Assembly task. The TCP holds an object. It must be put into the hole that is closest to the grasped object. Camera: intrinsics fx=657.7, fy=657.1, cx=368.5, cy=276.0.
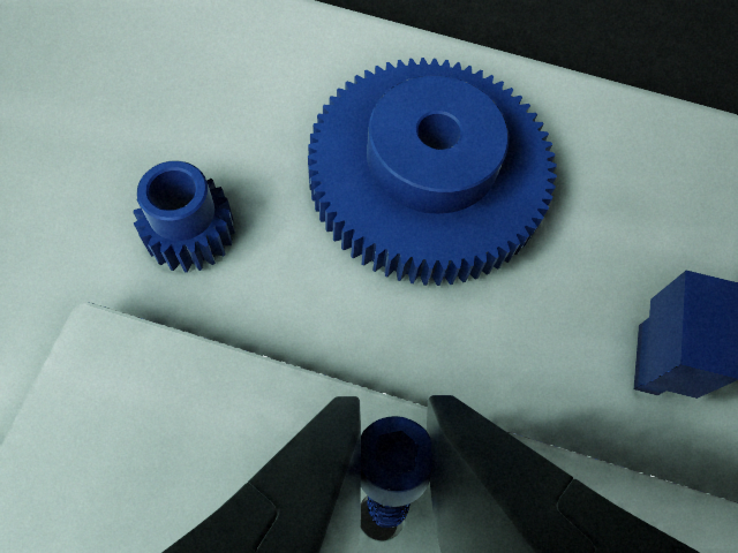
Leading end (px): (387, 506)
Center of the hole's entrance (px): (382, 515)
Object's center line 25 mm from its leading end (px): (395, 458)
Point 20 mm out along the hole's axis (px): (391, 506)
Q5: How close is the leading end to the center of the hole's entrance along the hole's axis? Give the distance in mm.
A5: Can't tell exactly when looking along the axis: roughly 0 to 10 mm. A look from the side would help.
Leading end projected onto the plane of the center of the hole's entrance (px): (386, 507)
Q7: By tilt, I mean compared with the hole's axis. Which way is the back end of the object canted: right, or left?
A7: It's canted left.
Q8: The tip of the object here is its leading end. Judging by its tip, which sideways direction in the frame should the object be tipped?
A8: Left
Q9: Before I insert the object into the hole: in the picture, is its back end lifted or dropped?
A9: Lifted
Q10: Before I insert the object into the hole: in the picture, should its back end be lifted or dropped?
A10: Dropped
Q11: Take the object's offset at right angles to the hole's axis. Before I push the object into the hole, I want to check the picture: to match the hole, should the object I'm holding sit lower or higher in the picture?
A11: lower
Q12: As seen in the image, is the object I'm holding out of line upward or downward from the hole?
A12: upward
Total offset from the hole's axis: 1.7 mm
